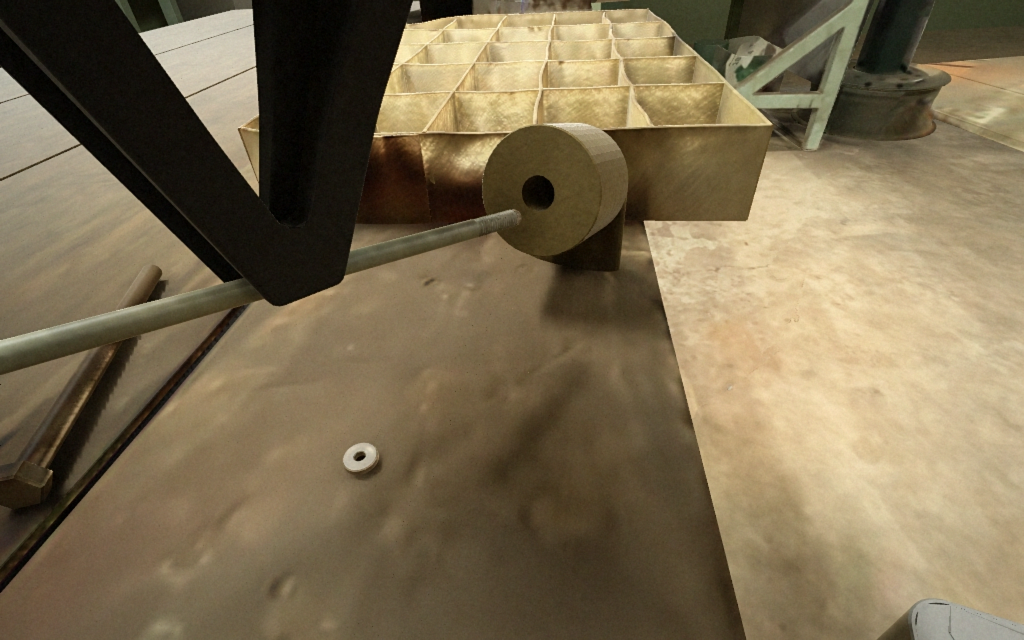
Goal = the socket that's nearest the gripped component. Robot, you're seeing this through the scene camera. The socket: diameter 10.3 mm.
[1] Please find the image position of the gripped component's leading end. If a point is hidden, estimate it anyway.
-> (518, 216)
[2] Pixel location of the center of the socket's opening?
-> (537, 193)
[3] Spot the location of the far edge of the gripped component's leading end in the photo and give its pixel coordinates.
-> (513, 218)
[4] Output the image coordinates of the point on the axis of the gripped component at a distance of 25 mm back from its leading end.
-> (444, 236)
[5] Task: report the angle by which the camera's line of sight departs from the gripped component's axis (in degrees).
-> 47
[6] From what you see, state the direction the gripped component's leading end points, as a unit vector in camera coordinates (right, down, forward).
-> [0.72, -0.32, 0.62]
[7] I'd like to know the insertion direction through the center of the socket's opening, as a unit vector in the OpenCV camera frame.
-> [0.43, -0.34, 0.84]
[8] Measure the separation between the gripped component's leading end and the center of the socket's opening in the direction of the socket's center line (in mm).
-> 13.0
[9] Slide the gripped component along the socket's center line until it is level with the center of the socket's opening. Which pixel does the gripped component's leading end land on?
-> (537, 209)
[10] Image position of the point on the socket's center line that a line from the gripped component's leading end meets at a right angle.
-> (519, 199)
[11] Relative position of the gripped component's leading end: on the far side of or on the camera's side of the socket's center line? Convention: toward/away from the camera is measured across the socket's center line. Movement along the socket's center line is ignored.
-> Far side
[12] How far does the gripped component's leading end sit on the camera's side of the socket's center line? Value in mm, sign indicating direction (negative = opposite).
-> -1.8
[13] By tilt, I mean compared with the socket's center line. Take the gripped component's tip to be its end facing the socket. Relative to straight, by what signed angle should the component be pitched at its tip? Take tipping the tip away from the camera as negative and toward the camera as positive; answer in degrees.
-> -21°
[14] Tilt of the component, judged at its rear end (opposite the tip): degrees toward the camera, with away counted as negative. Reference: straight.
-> -21°
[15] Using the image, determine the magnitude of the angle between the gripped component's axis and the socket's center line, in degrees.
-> 21
